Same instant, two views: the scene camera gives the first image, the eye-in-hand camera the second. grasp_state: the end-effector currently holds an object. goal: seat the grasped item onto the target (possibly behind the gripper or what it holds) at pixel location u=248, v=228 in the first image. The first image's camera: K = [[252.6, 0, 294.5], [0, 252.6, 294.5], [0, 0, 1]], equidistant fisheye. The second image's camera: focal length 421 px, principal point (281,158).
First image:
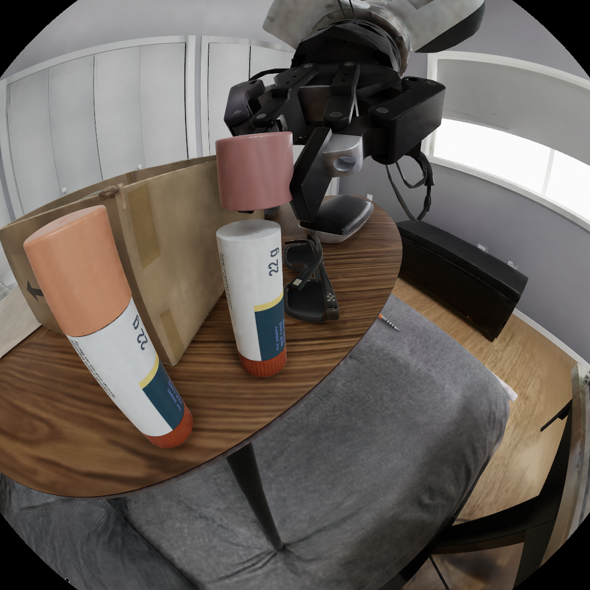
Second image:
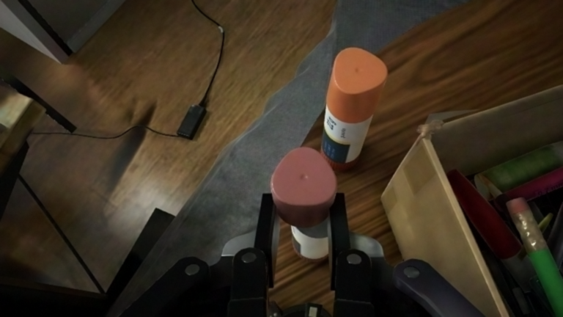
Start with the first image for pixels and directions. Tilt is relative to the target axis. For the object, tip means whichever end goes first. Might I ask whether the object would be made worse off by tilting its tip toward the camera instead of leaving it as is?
No
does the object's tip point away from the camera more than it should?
yes
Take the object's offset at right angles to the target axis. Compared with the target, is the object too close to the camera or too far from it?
Too close
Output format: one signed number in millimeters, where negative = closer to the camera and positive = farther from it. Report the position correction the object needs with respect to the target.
5.7
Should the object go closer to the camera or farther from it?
Farther
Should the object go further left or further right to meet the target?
left
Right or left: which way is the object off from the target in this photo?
It's off to the right.
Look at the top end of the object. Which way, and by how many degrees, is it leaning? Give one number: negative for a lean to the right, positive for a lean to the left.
+3°
